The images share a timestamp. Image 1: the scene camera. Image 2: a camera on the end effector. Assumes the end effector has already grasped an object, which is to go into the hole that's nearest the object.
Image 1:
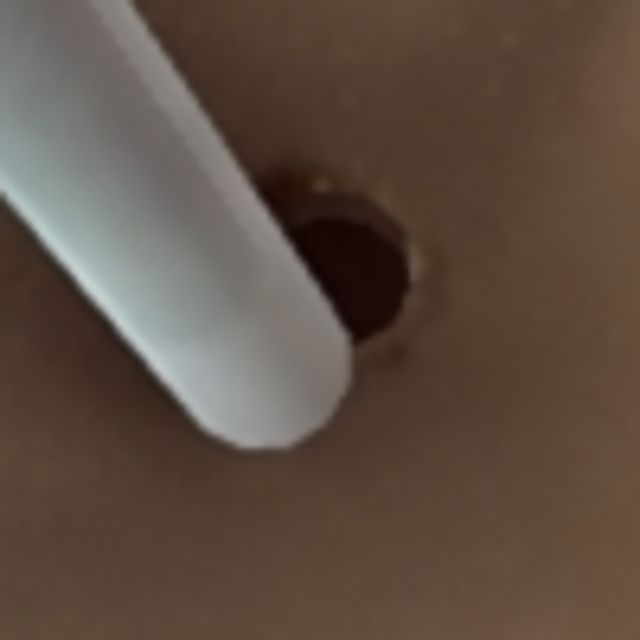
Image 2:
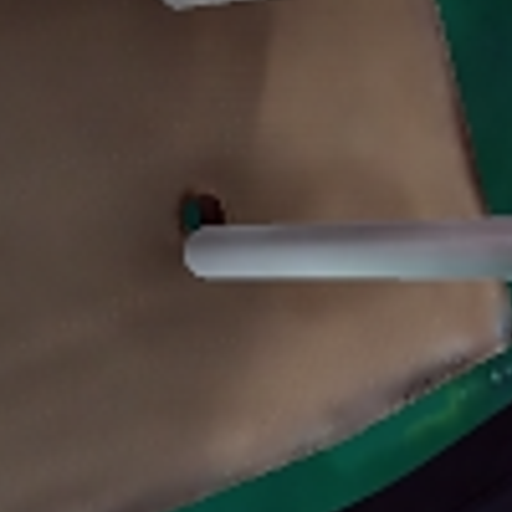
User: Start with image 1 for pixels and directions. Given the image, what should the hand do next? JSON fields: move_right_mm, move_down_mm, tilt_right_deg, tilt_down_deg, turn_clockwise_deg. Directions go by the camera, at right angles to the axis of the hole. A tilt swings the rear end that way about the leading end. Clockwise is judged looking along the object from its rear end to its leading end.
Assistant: {"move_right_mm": 1.6, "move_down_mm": -3.0, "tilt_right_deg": 7, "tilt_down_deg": 2, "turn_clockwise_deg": 0}
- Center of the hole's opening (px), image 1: [331, 269]
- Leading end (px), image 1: [268, 369]
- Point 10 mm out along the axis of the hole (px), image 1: [324, 199]
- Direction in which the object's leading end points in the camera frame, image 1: [0.04, 0.27, 0.96]
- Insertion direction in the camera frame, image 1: [-0.08, 0.23, 0.97]
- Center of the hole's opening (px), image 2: [204, 217]
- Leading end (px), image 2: [203, 252]
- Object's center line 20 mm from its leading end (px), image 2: [307, 250]
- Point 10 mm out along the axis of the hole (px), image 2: [265, 215]
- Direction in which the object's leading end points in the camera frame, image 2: [-0.57, 0.04, 0.82]
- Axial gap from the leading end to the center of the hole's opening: 0.8 mm
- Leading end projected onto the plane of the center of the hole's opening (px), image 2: [198, 252]
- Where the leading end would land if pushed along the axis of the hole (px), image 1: [269, 373]
